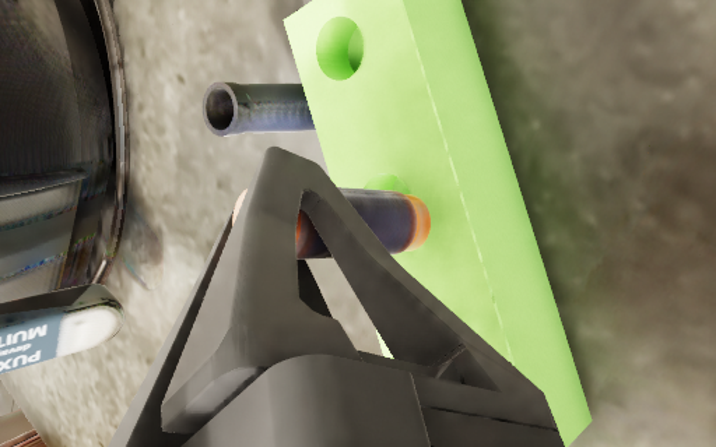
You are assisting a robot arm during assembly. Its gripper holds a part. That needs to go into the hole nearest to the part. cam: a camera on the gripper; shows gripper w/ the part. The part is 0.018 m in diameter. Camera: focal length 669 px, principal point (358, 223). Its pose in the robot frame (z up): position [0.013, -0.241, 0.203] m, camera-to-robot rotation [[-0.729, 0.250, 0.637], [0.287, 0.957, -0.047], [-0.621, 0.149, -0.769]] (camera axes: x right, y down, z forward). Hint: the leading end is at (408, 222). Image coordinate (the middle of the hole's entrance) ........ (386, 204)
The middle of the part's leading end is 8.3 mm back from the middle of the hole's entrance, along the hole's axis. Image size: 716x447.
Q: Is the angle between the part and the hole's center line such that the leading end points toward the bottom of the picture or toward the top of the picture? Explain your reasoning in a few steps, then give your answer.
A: Leading end at (408, 222)
30 mm back along its center line: (337, 222)
If it were straight, that would be at (342, 240)
The difference has a component of 18.4 px toward the top of the picture
At about 3.91 px/mm, that's 18.4 / 3.91 = 4.7 mm
Its tail end leans asin(4.7 / 30) = 9° that way, so its leading end points toward the bottom of the picture
Final answer: Down

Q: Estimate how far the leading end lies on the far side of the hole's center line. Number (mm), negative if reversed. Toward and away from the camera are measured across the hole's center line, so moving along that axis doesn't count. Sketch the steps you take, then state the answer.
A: Leading end at (408, 222), hole at (386, 204)
Gap along the axis ≈ 8.3 mm
Pushed straight in, it lands at (424, 218)
Its miss has a component of 33.4 px to the near side
Scale that way ≈ 2.67 px/mm
Offset = 33.4 / 2.67 = 12.5 mm
Final answer: -12.5

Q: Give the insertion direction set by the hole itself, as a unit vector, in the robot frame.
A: [0.00, 0.00, -1.00]

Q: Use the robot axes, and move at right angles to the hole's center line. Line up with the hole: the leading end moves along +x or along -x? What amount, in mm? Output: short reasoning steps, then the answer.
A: Move toward the bottom of the picture ≈ -6.8 mm, along [0.07, 1.00, 0.00]
Move to the far side ≈ 12.5 mm, along [1.00, -0.07, 0.00]
x: -6.8 × 0.07 + 12.5 × 1.0 = 12.0 mm
Final answer: +x, 12.0 mm

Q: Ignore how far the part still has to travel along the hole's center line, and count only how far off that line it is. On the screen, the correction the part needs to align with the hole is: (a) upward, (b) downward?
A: (a) upward

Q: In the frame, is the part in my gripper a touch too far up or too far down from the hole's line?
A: down

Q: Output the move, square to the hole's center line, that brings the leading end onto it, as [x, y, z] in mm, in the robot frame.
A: [11.9, -7.7, 0.0]

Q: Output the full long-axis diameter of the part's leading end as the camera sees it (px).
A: 56 px

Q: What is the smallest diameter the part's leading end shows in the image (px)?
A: 45 px

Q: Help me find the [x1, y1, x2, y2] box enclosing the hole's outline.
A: [361, 173, 412, 235]

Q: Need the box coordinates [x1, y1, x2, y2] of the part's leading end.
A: [386, 194, 431, 251]

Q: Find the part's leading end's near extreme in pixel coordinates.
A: (431, 217)

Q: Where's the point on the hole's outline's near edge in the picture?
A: (411, 198)

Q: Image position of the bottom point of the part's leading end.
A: (412, 250)

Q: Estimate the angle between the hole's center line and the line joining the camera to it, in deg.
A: 37°

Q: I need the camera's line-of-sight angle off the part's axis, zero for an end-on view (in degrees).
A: 37°

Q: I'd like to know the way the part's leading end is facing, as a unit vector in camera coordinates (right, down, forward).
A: [0.66, 0.00, 0.75]

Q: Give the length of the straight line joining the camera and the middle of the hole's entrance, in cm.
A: 20.8 cm
